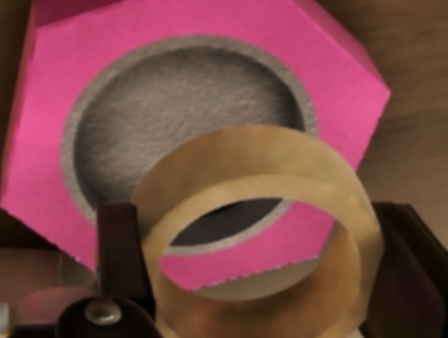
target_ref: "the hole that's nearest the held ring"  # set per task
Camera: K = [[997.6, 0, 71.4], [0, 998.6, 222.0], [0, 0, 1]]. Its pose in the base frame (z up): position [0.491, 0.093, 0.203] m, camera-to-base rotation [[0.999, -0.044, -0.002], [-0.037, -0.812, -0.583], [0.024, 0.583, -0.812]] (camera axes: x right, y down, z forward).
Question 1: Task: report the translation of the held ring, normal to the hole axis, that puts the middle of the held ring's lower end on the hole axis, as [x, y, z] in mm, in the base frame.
[-6.8, 2.0, 0.0]
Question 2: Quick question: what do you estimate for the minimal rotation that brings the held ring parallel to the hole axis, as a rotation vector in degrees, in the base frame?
[-1, 1, 0]
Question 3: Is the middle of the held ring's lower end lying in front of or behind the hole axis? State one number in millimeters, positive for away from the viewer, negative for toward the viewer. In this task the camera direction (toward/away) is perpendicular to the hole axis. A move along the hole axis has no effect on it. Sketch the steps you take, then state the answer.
Leading end at (243, 226), hole at (189, 153)
Gap along the axis ≈ 21.0 mm
Pushed straight in, it lands at (224, 161)
Its miss has a component of 16.3 px away from the viewer
Scale that way ≈ 4.5 px/mm
Offset = 16.3 / 4.5 = 3.6 mm
Answer: 3.6
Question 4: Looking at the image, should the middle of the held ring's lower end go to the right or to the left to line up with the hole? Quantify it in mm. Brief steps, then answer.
Leading end at (243, 226), hole at (189, 153)
Gap along the axis ≈ 21.0 mm
Pushed straight in, it lands at (224, 161)
Its miss has a component of 32.9 px to the right
Scale that way ≈ 5.42 px/mm
Offset = 32.9 / 5.42 = 6.1 mm
Answer: 6.1 mm left
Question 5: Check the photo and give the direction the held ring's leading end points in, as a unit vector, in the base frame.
[0.01, 0.01, -1.00]
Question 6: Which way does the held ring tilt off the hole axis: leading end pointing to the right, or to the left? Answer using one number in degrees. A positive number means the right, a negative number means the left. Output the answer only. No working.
1
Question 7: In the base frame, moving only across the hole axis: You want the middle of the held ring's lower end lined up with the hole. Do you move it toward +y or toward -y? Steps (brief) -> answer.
Move to the right ≈ -6.1 mm, along [0.97, 0.25, 0.00]
Move away from the viewer ≈ -3.6 mm, along [0.25, -0.97, 0.00]
y: -6.1 × 0.25 + -3.6 × -0.97 = 2.0 mm
Answer: +y
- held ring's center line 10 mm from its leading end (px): (252, 263)
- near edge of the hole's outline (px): (162, 51)
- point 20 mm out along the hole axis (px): (203, 215)
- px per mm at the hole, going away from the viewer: 4.5
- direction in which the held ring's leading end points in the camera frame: [-0.01, -0.59, 0.81]
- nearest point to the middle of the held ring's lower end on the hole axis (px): (203, 219)
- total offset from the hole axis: 7.1 mm
